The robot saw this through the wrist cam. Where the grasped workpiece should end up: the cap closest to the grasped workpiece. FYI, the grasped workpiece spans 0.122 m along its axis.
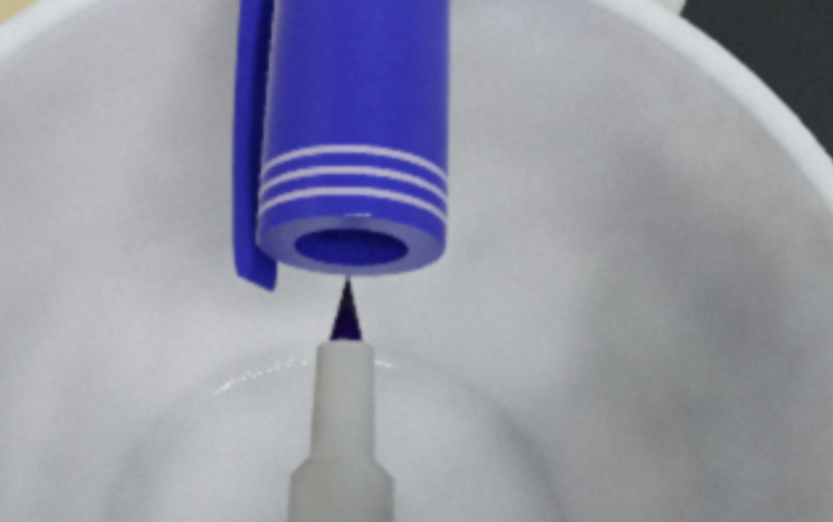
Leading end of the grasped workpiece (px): (348, 272)
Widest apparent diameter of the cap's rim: 115 px
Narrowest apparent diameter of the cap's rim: 37 px
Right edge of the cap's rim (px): (408, 250)
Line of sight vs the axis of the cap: 71°
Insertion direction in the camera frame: [0.05, -0.99, 0.16]
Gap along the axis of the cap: 2 mm
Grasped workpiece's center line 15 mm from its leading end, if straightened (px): (341, 423)
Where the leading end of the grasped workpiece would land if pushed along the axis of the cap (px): (348, 257)

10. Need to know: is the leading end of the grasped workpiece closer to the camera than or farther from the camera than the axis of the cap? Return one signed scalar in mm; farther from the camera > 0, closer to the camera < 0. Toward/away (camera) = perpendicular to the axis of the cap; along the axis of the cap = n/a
3

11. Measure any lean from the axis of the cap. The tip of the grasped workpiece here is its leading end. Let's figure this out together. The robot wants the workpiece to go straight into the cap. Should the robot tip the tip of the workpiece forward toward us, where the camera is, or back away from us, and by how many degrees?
Forward toward us, 5 degrees.

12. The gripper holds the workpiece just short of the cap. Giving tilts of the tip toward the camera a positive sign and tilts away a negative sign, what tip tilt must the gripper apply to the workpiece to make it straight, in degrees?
+5°

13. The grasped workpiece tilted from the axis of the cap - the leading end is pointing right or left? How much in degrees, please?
1° left

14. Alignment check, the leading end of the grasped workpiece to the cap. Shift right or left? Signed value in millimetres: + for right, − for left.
0
